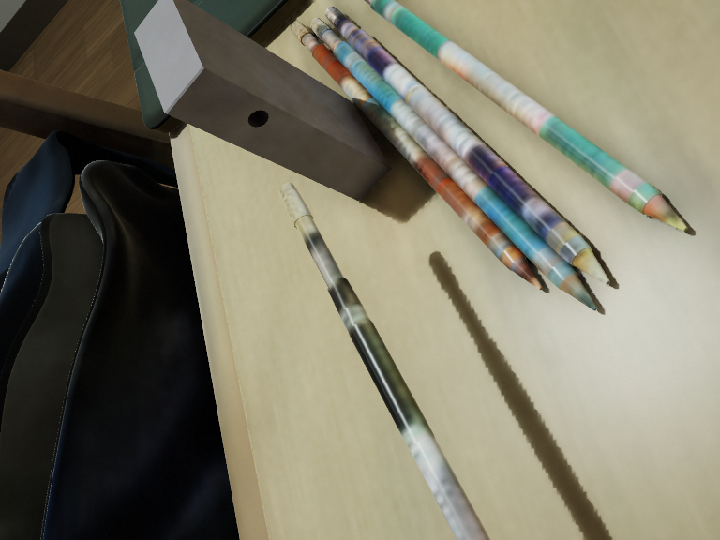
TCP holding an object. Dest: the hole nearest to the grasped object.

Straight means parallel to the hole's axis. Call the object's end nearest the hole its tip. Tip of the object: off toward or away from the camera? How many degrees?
Toward, 3°
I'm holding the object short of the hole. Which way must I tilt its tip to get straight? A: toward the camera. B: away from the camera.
B
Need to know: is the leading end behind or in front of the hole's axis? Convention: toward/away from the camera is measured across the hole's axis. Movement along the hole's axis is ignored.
behind
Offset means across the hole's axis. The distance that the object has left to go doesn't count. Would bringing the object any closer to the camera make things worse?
No
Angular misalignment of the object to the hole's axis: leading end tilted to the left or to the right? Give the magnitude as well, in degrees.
left, 2 degrees
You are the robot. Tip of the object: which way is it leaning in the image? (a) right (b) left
b
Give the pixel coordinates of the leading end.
[285, 187]
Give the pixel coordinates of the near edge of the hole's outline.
[254, 111]
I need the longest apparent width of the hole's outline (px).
21 px
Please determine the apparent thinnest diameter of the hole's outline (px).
16 px
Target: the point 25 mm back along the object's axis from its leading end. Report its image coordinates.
[315, 244]
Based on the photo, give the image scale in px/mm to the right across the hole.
2.9
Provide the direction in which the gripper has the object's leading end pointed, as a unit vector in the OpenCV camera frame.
[-0.43, -0.77, 0.47]
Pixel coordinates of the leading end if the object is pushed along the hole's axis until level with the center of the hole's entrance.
[260, 134]
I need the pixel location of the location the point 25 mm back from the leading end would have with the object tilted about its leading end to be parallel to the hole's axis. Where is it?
[312, 243]
